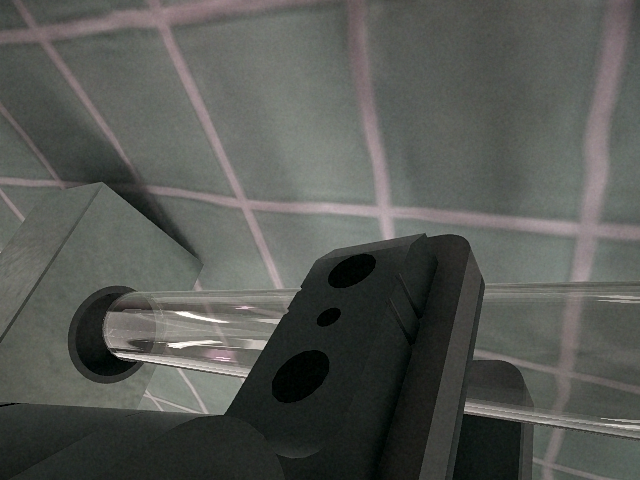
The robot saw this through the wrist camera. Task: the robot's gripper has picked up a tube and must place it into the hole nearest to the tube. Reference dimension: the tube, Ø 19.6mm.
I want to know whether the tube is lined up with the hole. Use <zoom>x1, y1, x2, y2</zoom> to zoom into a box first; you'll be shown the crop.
<zoom>0, 140, 340, 480</zoom>
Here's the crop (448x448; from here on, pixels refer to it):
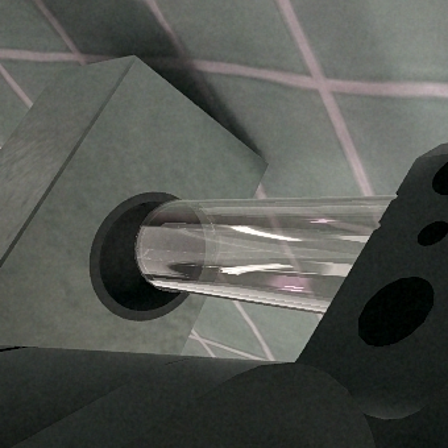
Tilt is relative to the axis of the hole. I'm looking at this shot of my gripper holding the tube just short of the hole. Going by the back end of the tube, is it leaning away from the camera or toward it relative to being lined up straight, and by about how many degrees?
Toward the camera, 7°
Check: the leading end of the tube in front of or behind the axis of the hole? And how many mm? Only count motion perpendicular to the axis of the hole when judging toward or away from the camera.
4 mm behind
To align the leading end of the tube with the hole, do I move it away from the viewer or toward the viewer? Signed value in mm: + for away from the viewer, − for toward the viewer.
-4
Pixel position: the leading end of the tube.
[178, 244]
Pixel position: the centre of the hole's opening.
[152, 255]
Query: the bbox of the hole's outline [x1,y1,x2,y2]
[99, 201, 198, 311]
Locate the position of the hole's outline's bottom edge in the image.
[142, 311]
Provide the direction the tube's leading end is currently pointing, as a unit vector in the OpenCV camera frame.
[-0.76, 0.08, 0.64]
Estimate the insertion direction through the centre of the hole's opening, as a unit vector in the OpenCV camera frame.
[-0.83, 0.05, 0.55]
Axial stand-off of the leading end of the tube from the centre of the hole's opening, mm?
3 mm
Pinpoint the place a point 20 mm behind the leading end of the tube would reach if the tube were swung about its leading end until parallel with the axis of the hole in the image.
[240, 249]
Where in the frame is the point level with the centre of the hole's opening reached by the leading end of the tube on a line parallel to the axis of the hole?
[170, 244]
